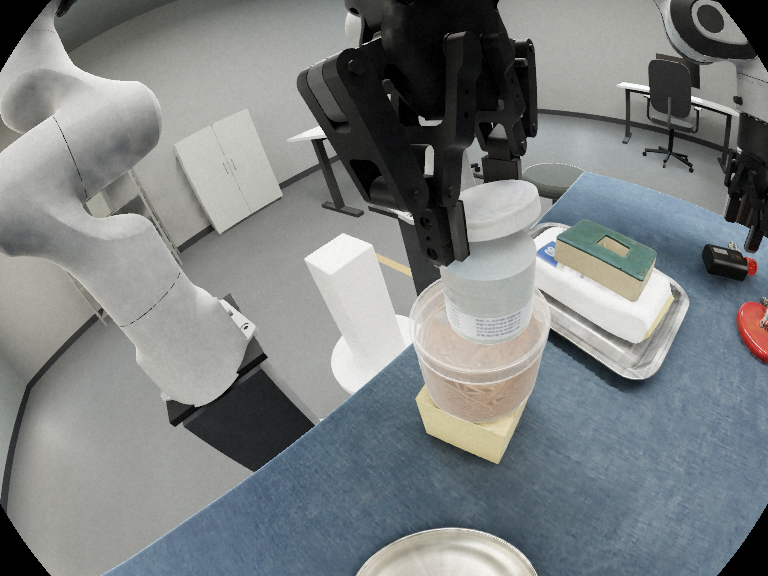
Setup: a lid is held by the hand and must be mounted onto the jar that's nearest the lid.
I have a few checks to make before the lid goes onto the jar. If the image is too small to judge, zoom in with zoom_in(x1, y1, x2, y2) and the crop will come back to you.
zoom_in(380, 110, 580, 310)
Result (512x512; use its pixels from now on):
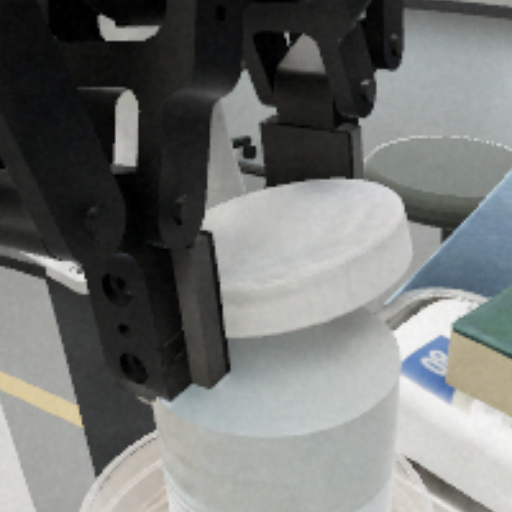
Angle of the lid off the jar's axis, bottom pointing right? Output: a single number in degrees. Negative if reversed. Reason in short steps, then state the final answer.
Bottom at x=285, y=273
10 mm back along its center line: x=272, y=227
If it were straight, that would be at x=282, y=227
The difference has a component of 9.5 px left
At about 5.1 px/mm, that's 9.5 / 5.1 = 1.9 mm
Its top leans asin(1.9 / 10) = 11° that way, so its bottom points right
Answer: 11
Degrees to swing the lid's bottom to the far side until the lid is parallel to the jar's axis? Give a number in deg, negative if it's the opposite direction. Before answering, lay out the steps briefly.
Bottom at x=285, y=273
10 mm back along its center line: x=272, y=227
If it were straight, that would be at x=282, y=227
The difference has a component of 2.1 px to the far side
At about 2.19 px/mm, that's 2.1 / 2.19 = 1.0 mm
Its top leans asin(1.0 / 10) = 6° that way, so its bottom points to the near side
Answer: 6
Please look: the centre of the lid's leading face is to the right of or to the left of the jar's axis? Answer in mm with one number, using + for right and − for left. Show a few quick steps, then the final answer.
Bottom at x=285, y=273, jar at x=273, y=352
Gap along the axis ≈ 7.0 mm
Pushed straight on, it lands at x=288, y=303
Its miss has a component of 17.9 px right
Scale that way ≈ 5.06 px/mm
Offset = 17.9 / 5.06 = 3.5 mm
Answer: 3.5
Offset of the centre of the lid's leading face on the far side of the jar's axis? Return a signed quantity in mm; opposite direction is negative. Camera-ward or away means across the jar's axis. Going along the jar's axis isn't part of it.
17.6
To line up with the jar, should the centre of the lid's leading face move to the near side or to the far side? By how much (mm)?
17.6 mm to the near side
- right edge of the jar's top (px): x=401, y=347
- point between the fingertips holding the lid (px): x=256, y=313
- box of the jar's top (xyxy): [146, 288, 400, 436]
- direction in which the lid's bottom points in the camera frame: [0.39, 0.79, 0.47]
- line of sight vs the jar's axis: 56°
